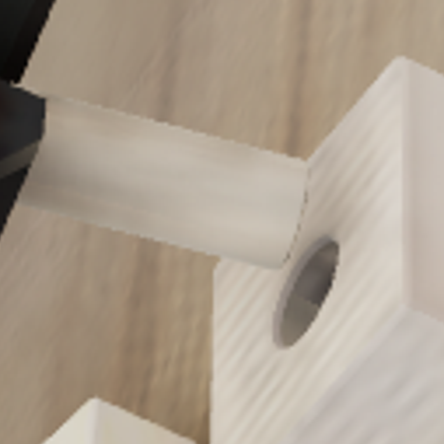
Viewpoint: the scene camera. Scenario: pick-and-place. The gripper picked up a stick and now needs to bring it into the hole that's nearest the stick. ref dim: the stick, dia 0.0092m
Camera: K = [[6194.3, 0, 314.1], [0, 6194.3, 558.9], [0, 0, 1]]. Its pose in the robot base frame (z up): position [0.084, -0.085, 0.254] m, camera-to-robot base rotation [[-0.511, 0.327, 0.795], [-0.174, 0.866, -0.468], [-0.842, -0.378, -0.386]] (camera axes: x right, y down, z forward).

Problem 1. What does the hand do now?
Swing the stick's rear end 10° up in the image and 10° closer to the camera, pivoting on its leading end. Move the stick 5.1 mm down in the image. Then slide it straight in.
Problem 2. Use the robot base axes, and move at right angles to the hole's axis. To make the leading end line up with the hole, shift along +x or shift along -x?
+x
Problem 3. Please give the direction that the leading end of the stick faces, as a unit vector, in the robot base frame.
[-0.25, -0.05, -0.97]
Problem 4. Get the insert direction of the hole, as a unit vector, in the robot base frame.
[0.00, 0.00, -1.00]
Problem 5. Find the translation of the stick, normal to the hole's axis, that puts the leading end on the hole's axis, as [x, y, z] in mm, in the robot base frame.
[2.7, 4.3, 0.0]
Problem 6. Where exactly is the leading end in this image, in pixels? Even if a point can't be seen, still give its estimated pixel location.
[293, 216]
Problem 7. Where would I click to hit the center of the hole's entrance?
[302, 290]
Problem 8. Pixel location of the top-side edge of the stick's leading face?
[307, 161]
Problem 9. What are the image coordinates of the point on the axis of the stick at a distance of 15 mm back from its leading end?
[114, 169]
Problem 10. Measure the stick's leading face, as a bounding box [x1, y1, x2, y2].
[275, 161, 310, 272]
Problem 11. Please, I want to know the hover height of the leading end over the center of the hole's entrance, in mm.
3.5 mm
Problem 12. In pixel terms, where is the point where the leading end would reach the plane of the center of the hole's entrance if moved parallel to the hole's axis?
[329, 233]
